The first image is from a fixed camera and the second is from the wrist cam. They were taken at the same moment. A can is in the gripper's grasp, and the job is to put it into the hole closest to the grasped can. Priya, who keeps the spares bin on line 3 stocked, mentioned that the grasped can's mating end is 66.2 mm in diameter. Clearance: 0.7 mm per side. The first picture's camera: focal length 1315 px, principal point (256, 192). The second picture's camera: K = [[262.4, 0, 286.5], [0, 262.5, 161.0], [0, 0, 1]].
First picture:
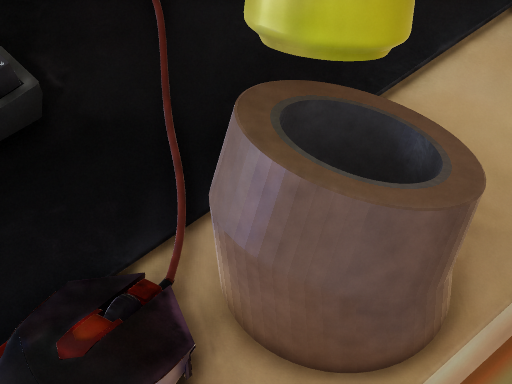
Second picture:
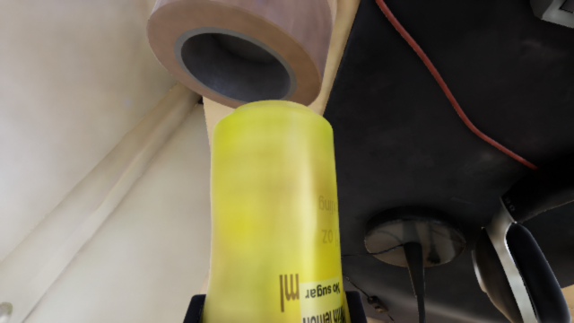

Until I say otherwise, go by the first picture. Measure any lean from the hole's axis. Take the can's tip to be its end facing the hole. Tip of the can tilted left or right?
Right
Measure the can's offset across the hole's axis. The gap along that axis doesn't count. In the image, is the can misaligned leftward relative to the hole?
Yes
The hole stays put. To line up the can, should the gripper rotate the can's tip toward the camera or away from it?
Rotate the tip 7° away from the camera.
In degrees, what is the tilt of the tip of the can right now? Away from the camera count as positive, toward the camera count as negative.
-7°
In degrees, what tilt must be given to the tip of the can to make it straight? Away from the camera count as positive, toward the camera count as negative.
+7°
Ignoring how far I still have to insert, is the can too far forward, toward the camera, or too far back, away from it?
It's too far back.
